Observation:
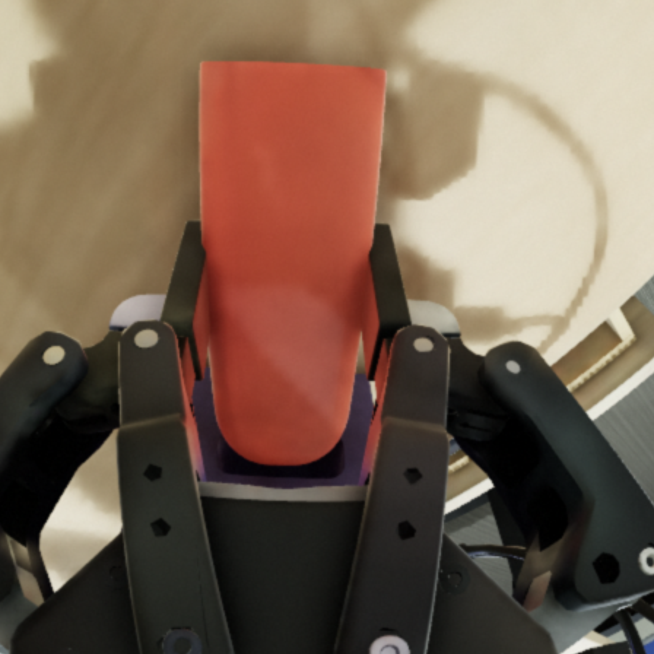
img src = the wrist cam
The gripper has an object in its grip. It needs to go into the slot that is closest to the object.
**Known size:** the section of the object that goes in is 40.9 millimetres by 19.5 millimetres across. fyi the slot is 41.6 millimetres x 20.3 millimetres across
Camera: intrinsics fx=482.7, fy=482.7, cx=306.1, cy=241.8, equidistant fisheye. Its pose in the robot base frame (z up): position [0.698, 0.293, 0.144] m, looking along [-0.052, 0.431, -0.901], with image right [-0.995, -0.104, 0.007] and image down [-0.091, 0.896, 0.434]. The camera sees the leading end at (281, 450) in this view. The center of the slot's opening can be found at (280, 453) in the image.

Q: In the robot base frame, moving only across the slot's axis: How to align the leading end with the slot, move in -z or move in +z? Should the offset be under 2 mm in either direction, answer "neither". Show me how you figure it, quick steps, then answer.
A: Move right ≈ -0.3 mm, along [-1.00, -0.05, -0.01]
Move away from the camera ≈ 0.1 mm, along [0.01, 0.00, -1.00]
z: -0.3 × -0.01 + 0.1 × -1.0 = -0.1 mm
Final answer: neither
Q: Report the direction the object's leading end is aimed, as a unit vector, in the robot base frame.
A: [-0.06, 0.99, 0.12]
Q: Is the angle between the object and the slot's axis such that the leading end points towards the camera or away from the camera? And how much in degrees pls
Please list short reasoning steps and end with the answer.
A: If it were straight, the object would be seen about 40° from end-on
It's seen about 47° from end-on
Its rear end leans 47 - 40 = 7° away from the camera, so its leading end points towards the camera
Final answer: towards, 7 degrees
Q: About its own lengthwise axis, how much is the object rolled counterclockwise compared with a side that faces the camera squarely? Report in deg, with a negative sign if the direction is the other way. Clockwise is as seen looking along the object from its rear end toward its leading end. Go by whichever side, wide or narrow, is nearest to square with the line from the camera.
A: 1
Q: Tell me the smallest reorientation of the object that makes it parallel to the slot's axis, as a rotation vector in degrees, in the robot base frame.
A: [-7, 0, 0]
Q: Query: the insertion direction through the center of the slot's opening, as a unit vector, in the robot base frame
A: [-0.05, 1.00, 0.00]
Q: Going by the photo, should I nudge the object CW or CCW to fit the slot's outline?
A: Nudge it 2° CW.
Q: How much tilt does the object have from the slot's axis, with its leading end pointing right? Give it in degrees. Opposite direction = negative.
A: 0
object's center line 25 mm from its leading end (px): (283, 389)
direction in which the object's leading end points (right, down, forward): [-0.05, 0.95, 0.32]
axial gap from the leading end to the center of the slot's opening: 1.6 mm
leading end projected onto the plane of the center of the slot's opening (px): (281, 453)
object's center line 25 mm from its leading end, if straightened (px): (283, 396)
